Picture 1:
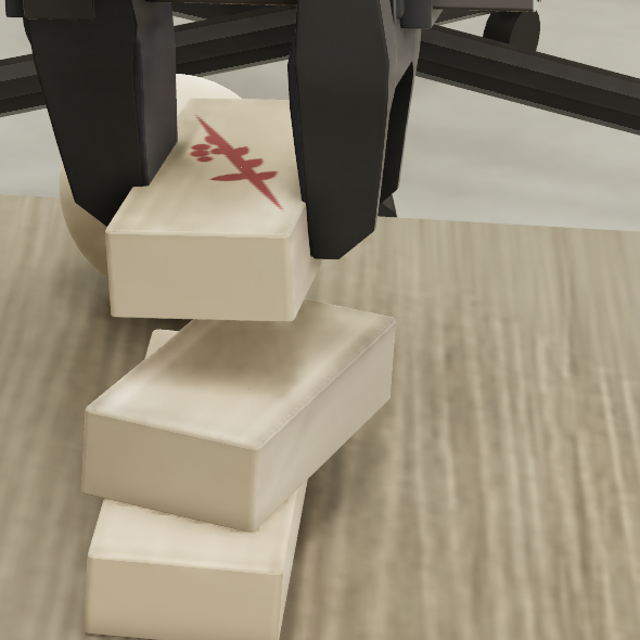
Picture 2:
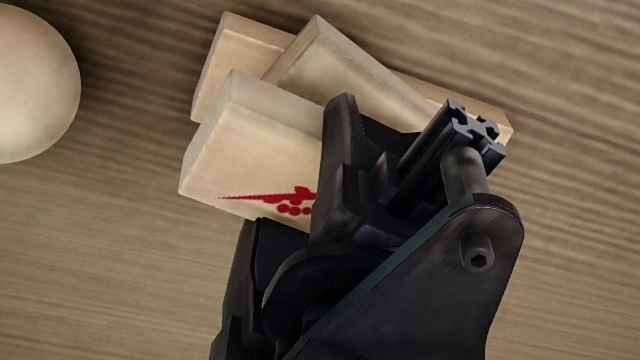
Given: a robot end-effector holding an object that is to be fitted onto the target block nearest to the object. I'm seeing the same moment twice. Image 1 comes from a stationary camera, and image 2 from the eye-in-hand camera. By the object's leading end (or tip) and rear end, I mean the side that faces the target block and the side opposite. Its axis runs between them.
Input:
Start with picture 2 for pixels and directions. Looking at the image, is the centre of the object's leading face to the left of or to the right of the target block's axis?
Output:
left
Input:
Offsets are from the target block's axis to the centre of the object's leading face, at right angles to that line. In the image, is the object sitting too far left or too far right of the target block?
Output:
Left
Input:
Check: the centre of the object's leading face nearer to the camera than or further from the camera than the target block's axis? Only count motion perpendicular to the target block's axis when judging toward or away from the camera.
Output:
nearer
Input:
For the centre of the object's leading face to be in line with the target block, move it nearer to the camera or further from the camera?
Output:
further
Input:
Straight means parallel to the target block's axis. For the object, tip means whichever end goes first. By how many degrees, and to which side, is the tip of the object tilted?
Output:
3° to the right
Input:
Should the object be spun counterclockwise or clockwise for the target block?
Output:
Clockwise
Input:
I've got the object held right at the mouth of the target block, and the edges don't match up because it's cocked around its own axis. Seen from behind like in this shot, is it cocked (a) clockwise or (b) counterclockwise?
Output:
b
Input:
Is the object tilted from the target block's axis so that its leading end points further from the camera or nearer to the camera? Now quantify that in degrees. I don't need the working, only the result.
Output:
6° nearer
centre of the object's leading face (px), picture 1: (241, 247)
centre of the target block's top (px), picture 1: (246, 359)
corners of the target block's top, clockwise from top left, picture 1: (79, 406), (234, 280), (400, 316), (259, 447)
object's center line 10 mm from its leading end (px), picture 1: (237, 189)
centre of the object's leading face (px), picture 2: (319, 159)
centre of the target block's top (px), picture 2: (369, 139)
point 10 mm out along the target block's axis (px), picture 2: (374, 159)
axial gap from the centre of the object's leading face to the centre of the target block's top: 13.5 mm
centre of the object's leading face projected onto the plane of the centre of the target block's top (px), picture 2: (315, 132)
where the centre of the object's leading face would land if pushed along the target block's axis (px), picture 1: (235, 324)
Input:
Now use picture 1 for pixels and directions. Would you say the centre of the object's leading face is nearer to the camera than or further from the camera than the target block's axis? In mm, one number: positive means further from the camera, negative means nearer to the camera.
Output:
+14.7
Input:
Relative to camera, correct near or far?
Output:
Near
